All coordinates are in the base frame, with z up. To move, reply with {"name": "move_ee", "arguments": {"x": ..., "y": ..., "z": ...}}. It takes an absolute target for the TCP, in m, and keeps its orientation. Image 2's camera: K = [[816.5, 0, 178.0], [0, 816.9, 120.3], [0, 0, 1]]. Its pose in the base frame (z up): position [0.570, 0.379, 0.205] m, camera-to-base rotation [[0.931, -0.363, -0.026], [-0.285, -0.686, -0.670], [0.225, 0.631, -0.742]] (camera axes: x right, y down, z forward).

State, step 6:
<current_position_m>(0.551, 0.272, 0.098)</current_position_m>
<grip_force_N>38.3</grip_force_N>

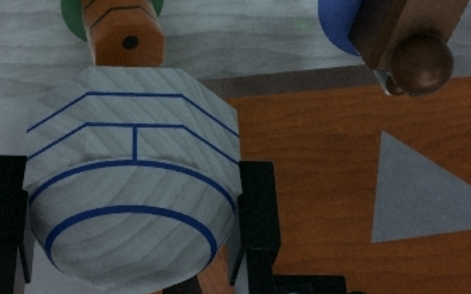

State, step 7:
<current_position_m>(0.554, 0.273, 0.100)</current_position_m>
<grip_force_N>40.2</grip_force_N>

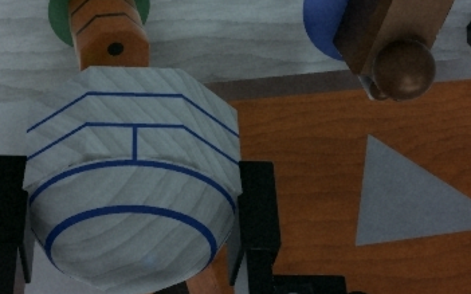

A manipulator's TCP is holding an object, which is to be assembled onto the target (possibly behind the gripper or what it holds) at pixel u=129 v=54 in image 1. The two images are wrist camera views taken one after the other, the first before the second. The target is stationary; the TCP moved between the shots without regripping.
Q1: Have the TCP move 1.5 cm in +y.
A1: {"name": "move_ee", "arguments": {"x": 0.554, "y": 0.288, "z": 0.100}}
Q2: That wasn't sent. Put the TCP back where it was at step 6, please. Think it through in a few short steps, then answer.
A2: Now at (0.554, 0.273, 0.100)
Move by (-0.003, -0.001, -0.002)
x: 0.554 - 0.003 = 0.551
y: 0.273 - 0.001 = 0.272
z: 0.100 - 0.002 = 0.098
So: {"name": "move_ee", "arguments": {"x": 0.551, "y": 0.272, "z": 0.098}}
